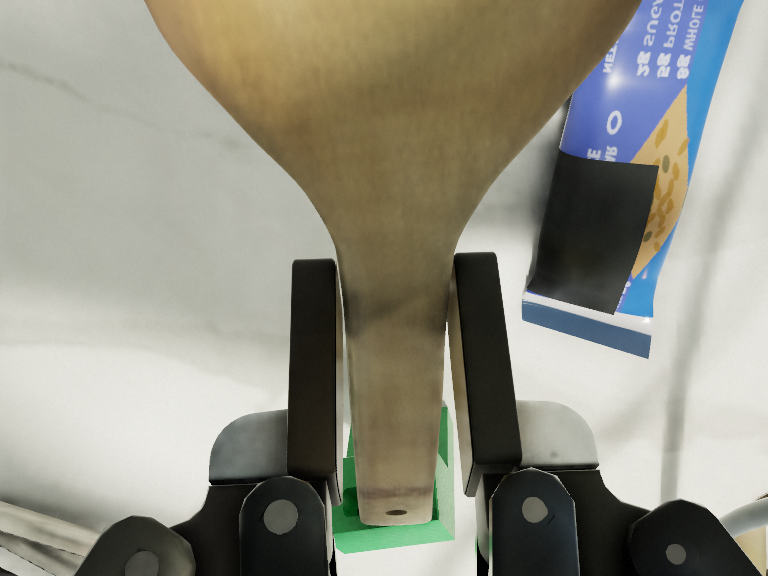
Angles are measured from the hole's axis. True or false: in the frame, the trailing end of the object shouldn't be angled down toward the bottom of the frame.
True

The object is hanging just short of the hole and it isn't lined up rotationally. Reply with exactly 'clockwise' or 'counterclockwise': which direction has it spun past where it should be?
clockwise

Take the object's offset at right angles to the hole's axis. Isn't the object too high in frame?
No

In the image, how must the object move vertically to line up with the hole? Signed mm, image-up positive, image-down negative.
+6.8 mm

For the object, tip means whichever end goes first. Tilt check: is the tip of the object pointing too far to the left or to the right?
left

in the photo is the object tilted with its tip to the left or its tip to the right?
left

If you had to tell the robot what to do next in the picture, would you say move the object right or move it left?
I'd say move it left.

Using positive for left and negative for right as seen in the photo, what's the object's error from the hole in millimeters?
-7.2 mm

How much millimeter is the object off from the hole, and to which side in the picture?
7.2 mm to the right
